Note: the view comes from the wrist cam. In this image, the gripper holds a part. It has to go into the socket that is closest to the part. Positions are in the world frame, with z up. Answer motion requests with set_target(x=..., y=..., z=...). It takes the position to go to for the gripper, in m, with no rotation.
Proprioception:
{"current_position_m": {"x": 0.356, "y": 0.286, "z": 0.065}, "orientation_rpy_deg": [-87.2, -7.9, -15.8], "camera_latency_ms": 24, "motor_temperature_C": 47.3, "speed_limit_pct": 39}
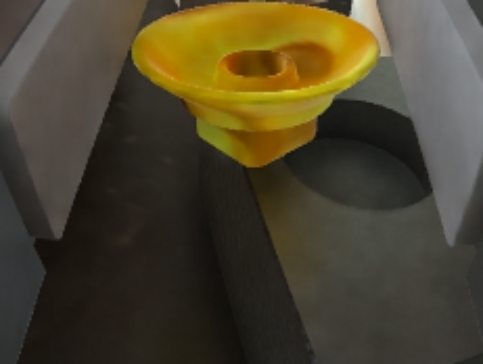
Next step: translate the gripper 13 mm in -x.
set_target(x=0.343, y=0.286, z=0.065)

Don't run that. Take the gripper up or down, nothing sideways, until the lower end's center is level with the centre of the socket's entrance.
set_target(x=0.356, y=0.286, z=0.061)
